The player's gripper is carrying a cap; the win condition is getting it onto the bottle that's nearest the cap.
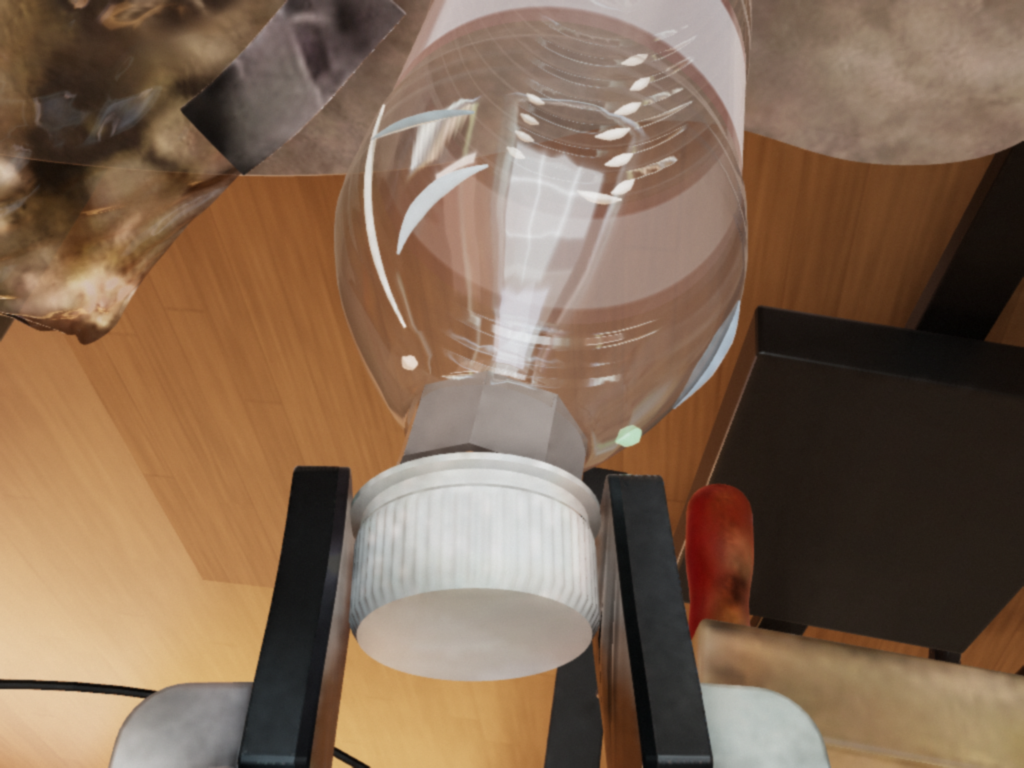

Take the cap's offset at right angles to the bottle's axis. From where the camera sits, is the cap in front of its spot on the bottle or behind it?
in front
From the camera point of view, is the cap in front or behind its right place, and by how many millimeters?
In front, 3 mm
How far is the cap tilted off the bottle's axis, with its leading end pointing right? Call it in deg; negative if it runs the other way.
-11.4
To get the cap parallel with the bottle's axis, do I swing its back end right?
No
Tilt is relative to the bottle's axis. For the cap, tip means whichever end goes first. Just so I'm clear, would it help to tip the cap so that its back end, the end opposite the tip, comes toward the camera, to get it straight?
Yes
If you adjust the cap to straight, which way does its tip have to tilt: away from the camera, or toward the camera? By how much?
Away from the camera, 3.4 degrees
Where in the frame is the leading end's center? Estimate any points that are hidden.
(475,517)
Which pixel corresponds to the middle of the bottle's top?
(480,503)
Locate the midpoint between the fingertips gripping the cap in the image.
(475,516)
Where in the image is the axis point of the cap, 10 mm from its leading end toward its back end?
(475,593)
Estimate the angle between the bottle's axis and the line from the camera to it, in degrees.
56.1
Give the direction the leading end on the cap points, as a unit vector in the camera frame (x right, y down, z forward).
[-0.02, -0.80, 0.59]
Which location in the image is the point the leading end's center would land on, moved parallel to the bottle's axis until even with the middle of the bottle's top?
(481,490)
